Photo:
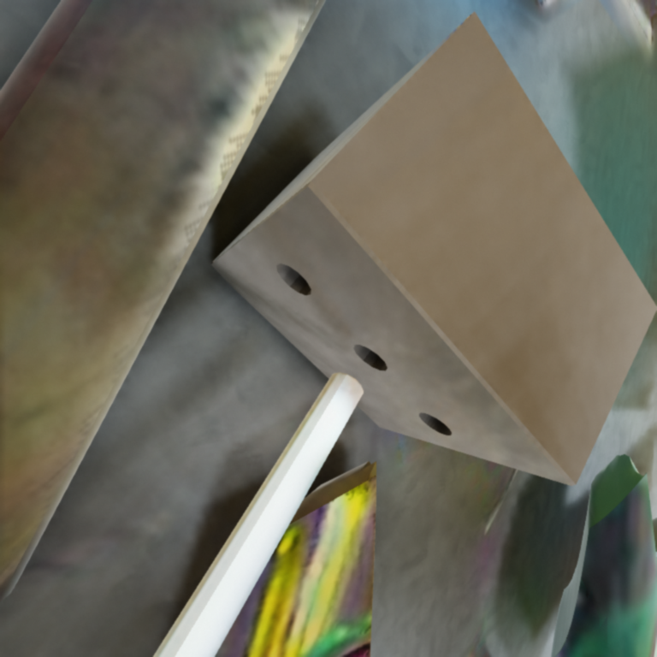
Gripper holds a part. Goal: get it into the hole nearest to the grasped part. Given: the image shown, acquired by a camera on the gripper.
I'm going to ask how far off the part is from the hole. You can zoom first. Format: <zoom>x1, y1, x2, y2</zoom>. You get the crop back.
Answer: <zoom>180, 310, 420, 550</zoom>
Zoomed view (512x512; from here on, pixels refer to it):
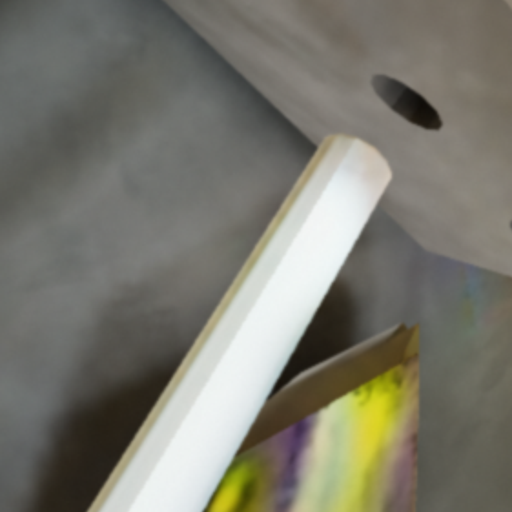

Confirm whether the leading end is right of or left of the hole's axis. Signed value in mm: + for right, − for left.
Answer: -0.6

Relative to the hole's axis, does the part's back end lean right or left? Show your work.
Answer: Leading end at (359, 155)
30 mm back along its center line: (196, 427)
If it were straight, that would be at (170, 412)
The difference has a component of 28.9 px right
At about 11.53 px/mm, that's 28.9 / 11.53 = 2.5 mm
Its back end leans asin(2.5 / 30) = 5° that way, so its leading end points left
=> Right

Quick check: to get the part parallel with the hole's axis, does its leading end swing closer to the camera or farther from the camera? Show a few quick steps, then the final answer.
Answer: If it were straight, the part would be seen about 75° from end-on
It's seen about 62° from end-on
Its back end leans 75 - 62 = 13° closer to the camera, so its leading end points farther from the camera
=> Closer

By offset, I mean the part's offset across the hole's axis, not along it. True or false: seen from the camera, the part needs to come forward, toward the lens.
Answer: True
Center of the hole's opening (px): (405, 102)
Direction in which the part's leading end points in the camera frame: [0.48, -0.69, 0.54]
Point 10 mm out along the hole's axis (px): (348, 180)
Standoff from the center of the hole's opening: 6.5 mm
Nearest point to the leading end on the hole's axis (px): (369, 152)
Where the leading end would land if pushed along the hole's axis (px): (394, 107)
